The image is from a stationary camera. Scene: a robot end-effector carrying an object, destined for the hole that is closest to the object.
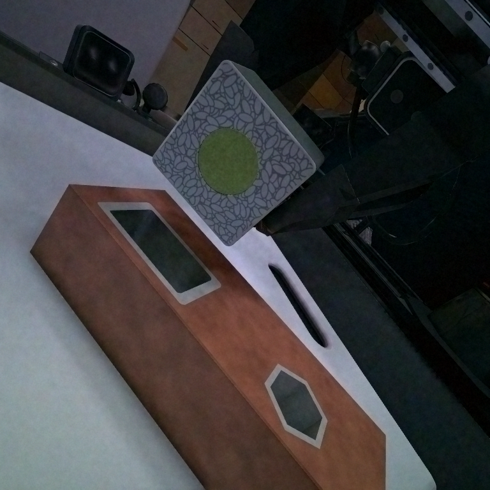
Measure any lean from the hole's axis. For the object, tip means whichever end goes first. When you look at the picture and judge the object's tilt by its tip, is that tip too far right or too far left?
The tip is too far left.
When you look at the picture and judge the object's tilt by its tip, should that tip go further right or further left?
The tip should go further right.
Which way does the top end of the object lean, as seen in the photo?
Right
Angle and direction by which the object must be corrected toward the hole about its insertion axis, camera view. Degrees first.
13° clockwise
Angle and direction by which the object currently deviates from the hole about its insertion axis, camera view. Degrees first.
13° counterclockwise
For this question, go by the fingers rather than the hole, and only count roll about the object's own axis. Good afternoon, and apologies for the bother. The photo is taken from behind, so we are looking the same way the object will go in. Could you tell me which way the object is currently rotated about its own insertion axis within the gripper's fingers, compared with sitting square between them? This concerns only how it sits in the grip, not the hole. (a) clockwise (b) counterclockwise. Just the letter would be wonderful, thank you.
b
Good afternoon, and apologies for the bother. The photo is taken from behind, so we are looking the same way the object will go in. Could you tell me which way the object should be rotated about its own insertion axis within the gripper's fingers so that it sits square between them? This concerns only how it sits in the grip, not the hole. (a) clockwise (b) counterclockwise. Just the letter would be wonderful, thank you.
a
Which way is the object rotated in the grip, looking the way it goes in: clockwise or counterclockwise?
counterclockwise
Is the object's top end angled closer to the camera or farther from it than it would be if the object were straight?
It's angled closer to the camera.
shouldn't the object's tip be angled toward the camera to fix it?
yes
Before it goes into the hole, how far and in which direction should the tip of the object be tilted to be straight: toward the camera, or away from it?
8° toward the camera
